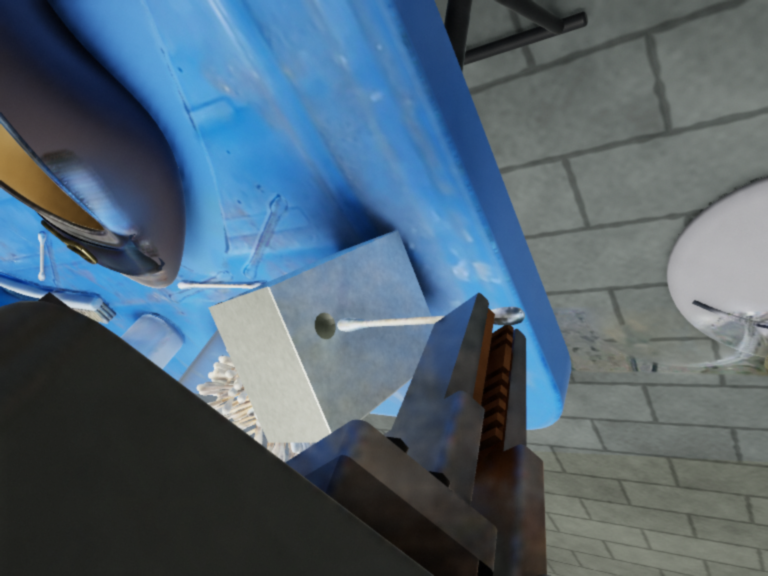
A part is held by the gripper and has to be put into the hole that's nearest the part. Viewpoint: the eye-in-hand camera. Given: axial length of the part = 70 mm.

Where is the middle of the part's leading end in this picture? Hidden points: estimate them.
(339, 324)
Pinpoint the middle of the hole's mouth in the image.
(325, 325)
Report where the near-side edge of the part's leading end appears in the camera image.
(335, 326)
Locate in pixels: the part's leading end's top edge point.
(338, 319)
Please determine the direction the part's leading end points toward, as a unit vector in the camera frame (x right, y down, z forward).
[-0.69, 0.08, 0.72]
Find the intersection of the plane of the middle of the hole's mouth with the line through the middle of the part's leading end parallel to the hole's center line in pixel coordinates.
(337, 325)
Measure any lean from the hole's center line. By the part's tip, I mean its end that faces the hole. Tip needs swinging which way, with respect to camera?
Toward the camera.
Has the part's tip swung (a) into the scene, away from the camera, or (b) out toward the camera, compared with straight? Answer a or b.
a
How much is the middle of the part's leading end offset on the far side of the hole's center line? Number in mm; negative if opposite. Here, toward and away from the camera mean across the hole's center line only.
5.1
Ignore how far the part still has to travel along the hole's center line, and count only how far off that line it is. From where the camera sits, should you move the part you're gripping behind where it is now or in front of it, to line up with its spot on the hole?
In front
